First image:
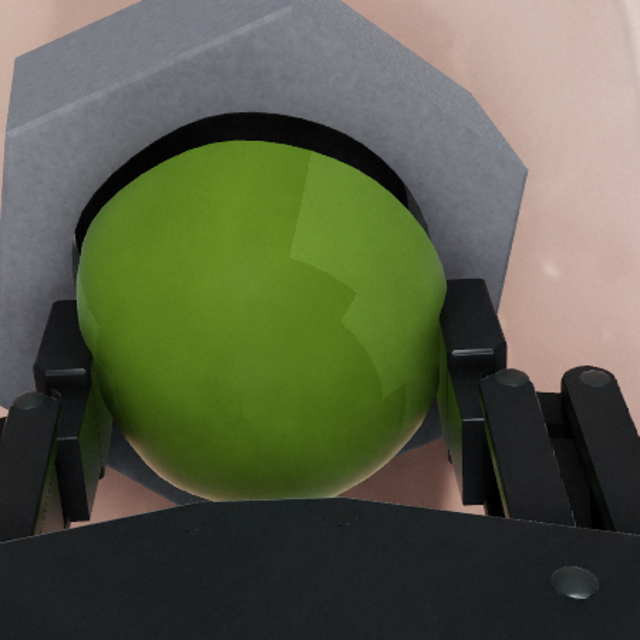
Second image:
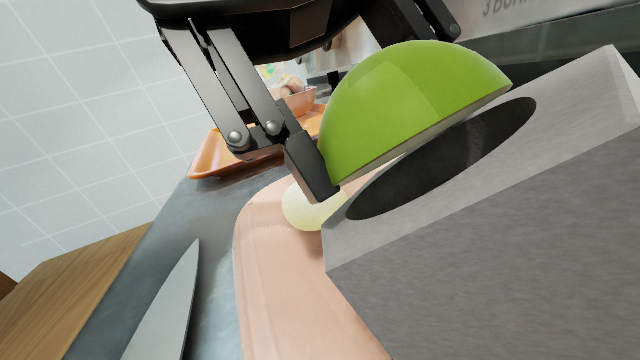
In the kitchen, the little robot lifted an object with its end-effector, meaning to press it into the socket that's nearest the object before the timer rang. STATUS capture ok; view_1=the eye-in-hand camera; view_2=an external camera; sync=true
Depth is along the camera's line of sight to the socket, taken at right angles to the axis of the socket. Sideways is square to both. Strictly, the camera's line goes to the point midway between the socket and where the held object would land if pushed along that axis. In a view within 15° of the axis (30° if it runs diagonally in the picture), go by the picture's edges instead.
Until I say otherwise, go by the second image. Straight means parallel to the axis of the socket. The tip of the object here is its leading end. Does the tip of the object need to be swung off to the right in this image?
Yes.
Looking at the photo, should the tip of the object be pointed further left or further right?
It should be pointed further right.
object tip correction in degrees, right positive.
6.1
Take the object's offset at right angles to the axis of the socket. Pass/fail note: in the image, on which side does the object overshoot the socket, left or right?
Left
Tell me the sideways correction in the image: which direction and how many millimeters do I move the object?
Right, 1 mm
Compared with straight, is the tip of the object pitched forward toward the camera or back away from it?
The tip is pitched forward toward the camera.
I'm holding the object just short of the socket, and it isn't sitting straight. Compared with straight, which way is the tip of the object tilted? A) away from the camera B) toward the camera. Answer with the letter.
B
